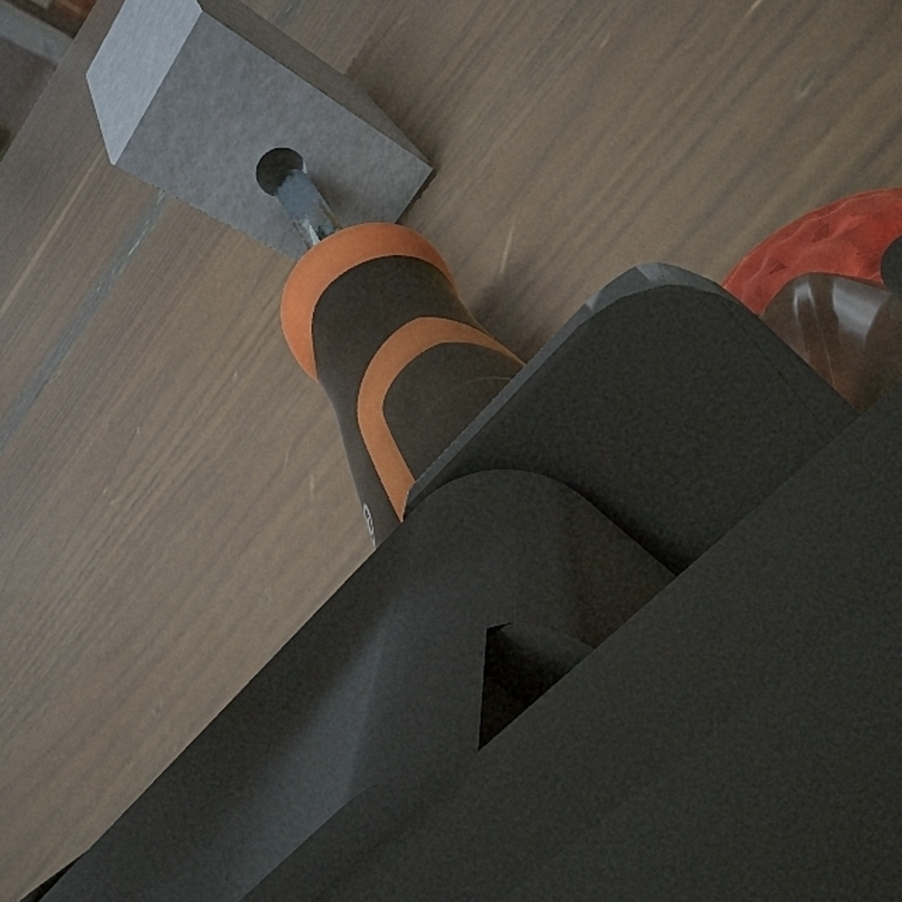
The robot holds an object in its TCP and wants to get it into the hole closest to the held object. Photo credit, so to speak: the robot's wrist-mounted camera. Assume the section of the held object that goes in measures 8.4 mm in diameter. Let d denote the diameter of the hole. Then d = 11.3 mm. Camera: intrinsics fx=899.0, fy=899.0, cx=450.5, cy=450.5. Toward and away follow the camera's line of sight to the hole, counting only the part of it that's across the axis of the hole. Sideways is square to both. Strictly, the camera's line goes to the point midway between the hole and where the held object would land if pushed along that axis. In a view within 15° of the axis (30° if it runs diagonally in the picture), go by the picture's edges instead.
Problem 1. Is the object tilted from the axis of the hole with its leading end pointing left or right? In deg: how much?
0°

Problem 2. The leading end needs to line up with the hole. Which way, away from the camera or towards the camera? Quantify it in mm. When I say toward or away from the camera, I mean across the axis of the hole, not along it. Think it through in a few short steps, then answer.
Leading end at (292, 186), hole at (281, 172)
Gap along the axis ≈ 1.4 mm
Pushed straight in, it lands at (291, 184)
Its miss has a component of 14.9 px away from the camera
Scale that way ≈ 4.28 px/mm
Offset = 14.9 / 4.28 = 3.5 mm
Final answer: Towards, 3.5 mm

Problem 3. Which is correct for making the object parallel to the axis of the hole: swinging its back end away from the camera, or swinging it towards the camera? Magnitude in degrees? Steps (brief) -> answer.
Leading end at (292, 186)
50 mm back along its center line: (365, 302)
If it were straight, that would be at (361, 297)
The difference has a component of 6.4 px away from the camera
At about 4.54 px/mm, that's 6.4 / 4.54 = 1.4 mm
Its back end leans asin(1.4 / 50) = 2° that way, so its leading end points towards the camera
Final answer: Towards, 2°
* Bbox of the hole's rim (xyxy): [255, 147, 306, 197]
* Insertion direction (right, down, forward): [-0.37, -0.61, 0.70]
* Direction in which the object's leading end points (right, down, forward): [-0.39, -0.63, 0.68]
